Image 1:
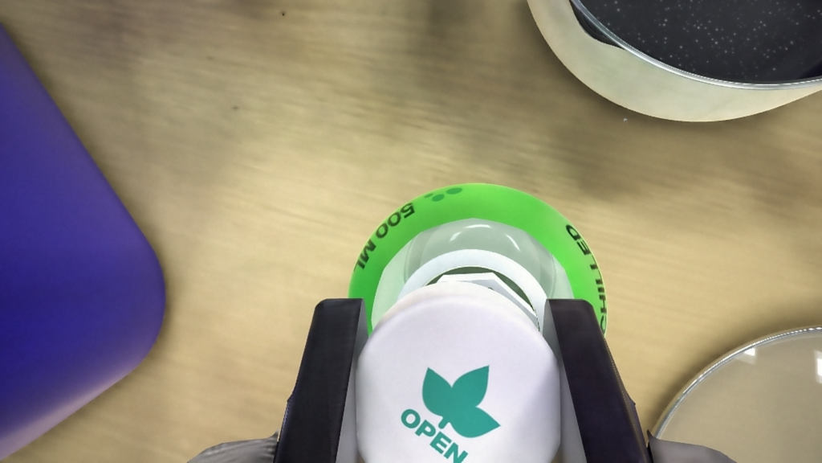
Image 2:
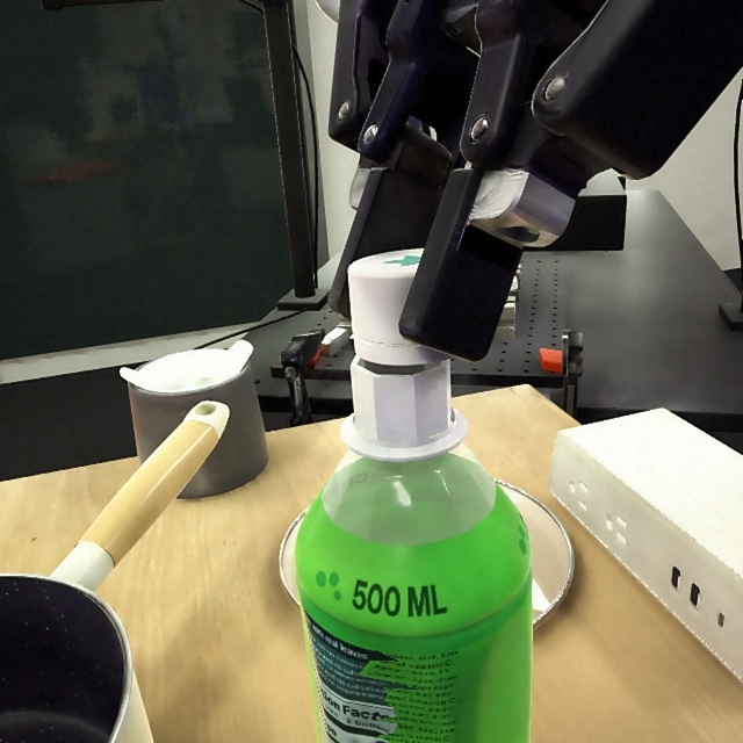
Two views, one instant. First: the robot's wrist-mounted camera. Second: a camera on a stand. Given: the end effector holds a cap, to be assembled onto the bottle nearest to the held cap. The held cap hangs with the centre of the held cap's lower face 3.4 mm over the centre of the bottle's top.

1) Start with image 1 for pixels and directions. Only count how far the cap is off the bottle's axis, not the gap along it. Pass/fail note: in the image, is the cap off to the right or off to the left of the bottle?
Off to the left
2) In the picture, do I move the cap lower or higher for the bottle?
Move it higher in the picture.
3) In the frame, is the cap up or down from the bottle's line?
It's down from the line in the frame.
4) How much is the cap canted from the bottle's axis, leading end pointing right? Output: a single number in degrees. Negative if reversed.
-3
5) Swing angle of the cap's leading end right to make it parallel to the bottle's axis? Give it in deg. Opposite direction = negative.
3
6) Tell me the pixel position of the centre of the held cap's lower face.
(454, 372)
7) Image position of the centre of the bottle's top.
(469, 348)
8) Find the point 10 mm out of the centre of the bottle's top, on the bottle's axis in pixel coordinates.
(468, 360)
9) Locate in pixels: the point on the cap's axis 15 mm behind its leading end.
(455, 394)
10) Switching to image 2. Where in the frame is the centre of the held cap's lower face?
(416, 344)
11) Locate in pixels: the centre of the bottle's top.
(400, 358)
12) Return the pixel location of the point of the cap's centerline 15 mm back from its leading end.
(411, 284)
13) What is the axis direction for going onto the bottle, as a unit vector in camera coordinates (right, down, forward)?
[0.06, 0.92, 0.38]
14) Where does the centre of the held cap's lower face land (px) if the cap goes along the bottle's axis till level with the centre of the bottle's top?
(417, 357)
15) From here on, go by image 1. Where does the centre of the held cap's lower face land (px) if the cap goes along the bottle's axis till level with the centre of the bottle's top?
(455, 368)
